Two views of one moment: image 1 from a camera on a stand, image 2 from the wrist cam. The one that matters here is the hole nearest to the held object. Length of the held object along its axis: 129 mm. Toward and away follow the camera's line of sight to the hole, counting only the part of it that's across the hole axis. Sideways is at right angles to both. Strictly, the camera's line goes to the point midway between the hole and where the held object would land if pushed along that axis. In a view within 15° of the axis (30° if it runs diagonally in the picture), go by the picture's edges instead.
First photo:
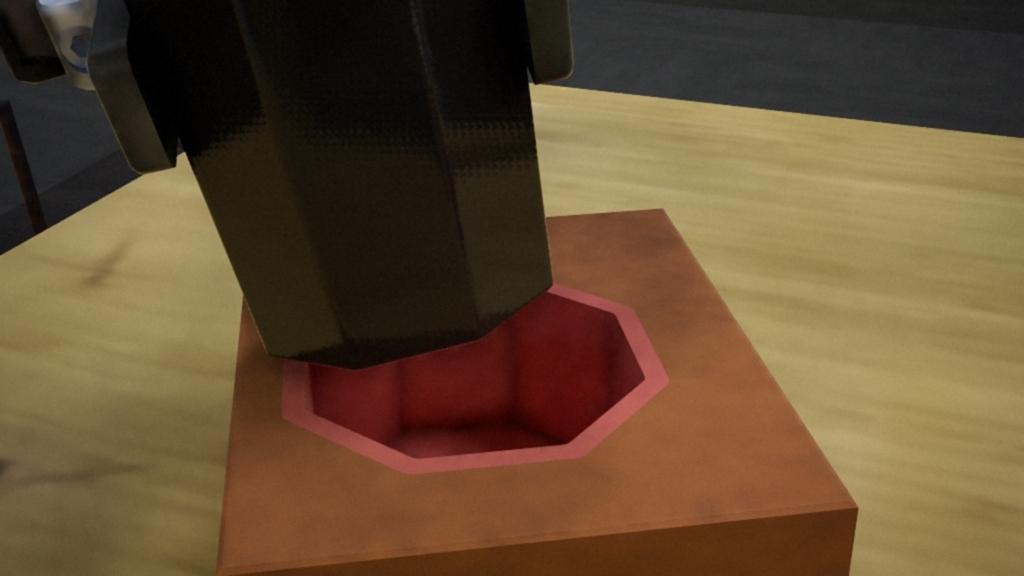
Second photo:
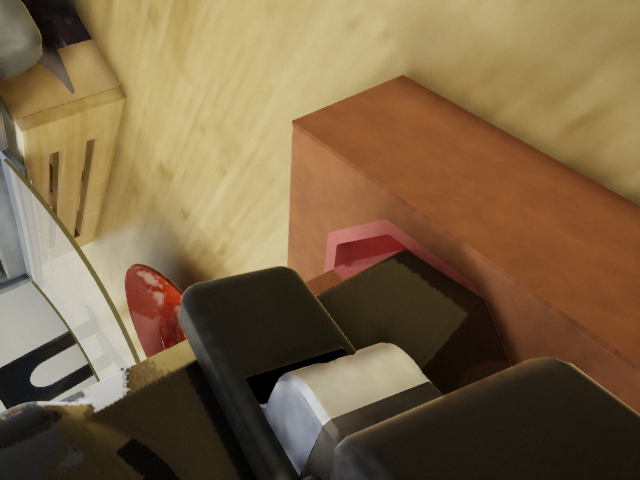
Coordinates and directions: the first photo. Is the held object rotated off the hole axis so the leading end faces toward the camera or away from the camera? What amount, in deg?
6° toward
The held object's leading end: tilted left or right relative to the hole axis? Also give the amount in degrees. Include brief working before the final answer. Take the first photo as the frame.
Leading end at (409, 302)
50 mm back along its center line: (338, 27)
If it were straight, that would be at (392, 26)
The difference has a component of 56.0 px left
At about 6.19 px/mm, that's 56.0 / 6.19 = 9.0 mm
Its back end leans asin(9.0 / 50) = 10° that way, so its leading end points right
Final answer: 10° right
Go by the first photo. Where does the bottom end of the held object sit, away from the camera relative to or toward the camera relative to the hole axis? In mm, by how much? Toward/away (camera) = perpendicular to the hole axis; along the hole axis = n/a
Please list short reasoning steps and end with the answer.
The first photo: leading end at (409, 302), hole at (470, 358)
The second photo: leading end at (413, 348), hole at (404, 334)
Let g be the gap along the axis, d the offset away from the first photo's camera, and s the offset to the right in the first photo
s ≈ -10.4 mm
In the first photo it looks 10.6 mm out along the axis: 0.86 g + 0.51 d + 0.01 s = 10.6
In the second photo it looks 4.0 mm across the axis (down is positive): 0.95 d + 0.3 s = 4.0
Solving: g = 8.0 mm, d = 7.5 mm
Final answer: 7.5 mm away
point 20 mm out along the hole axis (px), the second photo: (351, 374)
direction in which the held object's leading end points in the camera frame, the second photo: [0.65, -0.36, 0.67]
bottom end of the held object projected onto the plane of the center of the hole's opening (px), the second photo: (434, 331)
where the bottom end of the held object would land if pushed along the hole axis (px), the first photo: (411, 341)
